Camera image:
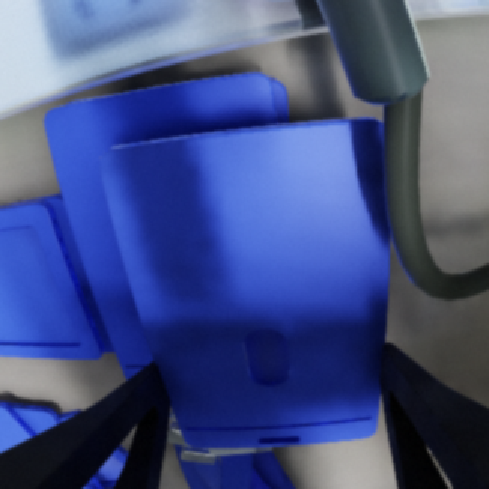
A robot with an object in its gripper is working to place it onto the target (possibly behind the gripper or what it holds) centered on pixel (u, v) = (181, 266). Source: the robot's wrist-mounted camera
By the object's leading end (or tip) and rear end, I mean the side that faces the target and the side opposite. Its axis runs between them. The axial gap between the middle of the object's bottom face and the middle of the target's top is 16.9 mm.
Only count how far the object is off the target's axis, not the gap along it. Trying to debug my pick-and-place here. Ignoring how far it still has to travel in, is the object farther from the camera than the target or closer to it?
Farther
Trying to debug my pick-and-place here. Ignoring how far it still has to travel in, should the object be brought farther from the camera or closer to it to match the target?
Closer
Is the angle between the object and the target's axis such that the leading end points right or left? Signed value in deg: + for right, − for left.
1
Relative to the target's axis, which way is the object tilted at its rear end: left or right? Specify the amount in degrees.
Left, 1 degree
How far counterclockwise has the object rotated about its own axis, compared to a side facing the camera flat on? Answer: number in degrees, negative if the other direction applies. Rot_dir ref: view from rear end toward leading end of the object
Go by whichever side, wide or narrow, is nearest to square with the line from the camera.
8
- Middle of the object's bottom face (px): x=264, y=323
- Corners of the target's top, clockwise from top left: x=38, y=110, x=272, y=68, x=303, y=382, x=128, y=388
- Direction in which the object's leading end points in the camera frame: [0.05, -0.37, 0.93]
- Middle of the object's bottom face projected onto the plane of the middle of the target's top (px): x=264, y=290
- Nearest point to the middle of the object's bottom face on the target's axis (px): x=170, y=295
